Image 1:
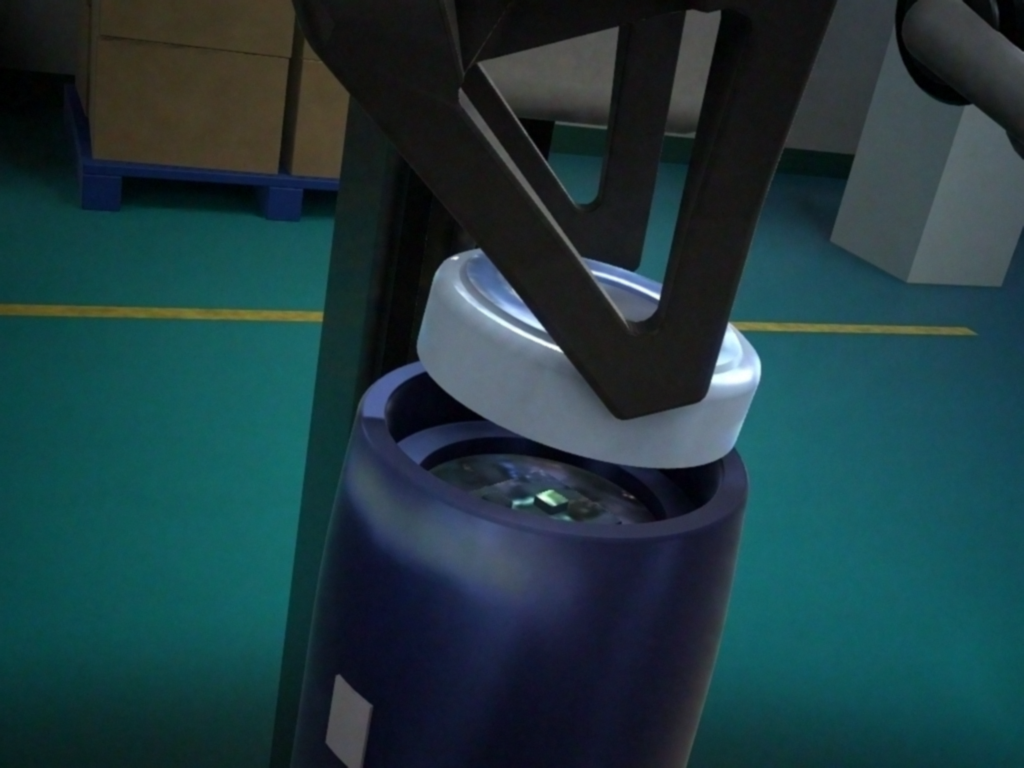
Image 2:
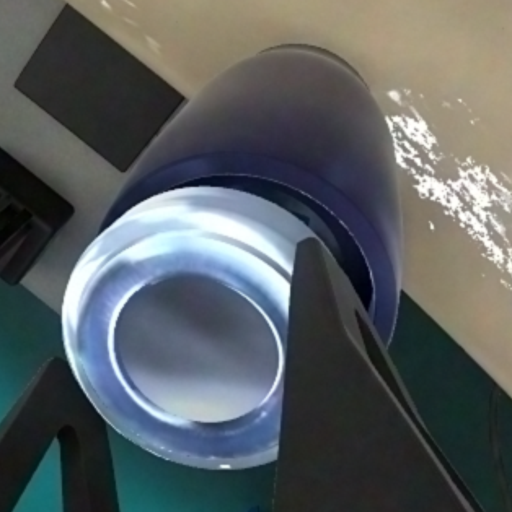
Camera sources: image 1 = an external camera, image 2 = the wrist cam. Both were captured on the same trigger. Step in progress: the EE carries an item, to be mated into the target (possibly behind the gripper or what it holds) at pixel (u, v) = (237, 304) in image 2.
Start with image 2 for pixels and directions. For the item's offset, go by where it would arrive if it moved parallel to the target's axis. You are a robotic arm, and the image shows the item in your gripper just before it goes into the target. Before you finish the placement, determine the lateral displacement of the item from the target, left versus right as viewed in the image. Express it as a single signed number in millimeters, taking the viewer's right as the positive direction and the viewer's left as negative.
-4 mm
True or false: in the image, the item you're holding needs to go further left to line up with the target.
False
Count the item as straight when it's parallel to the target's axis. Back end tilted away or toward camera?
toward
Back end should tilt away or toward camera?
away
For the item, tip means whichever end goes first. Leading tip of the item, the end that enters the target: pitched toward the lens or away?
Away
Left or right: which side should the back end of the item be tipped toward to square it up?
Right
